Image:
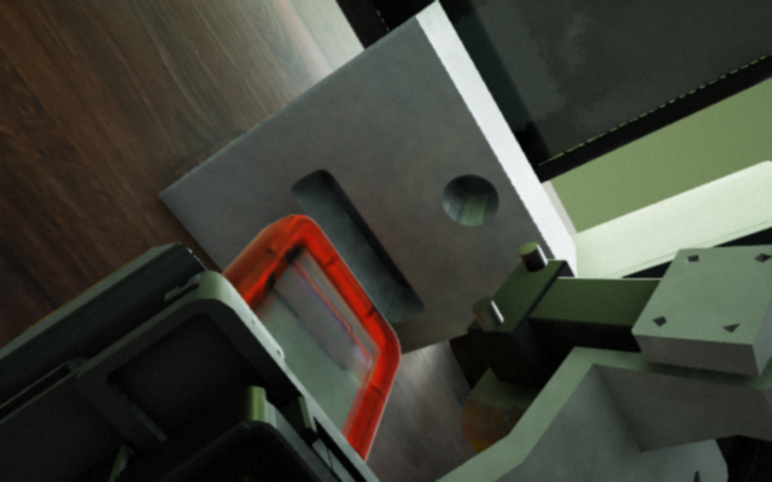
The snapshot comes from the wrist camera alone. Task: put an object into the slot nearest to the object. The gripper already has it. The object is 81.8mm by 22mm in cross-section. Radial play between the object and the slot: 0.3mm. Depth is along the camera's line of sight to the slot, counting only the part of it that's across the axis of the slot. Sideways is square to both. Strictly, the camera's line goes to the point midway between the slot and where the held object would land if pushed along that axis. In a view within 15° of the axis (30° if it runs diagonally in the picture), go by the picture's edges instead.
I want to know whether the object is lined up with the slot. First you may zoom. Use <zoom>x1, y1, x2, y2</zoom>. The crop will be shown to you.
<zoom>230, 140, 530, 440</zoom>
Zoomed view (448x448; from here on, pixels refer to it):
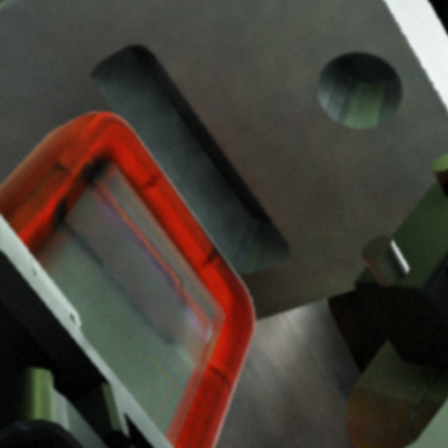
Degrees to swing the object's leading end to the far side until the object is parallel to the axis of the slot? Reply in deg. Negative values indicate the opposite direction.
0
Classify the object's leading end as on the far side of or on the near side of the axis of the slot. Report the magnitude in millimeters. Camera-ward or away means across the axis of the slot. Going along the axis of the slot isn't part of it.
far side, 10 mm
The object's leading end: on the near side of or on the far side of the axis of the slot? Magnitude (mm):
far side, 10 mm
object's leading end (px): (166, 216)
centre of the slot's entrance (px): (193, 167)
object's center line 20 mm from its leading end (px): (142, 258)
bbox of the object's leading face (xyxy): [74, 111, 254, 308]
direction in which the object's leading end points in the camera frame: [0.26, -0.51, 0.82]
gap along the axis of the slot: 14 mm
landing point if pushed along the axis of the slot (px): (182, 189)
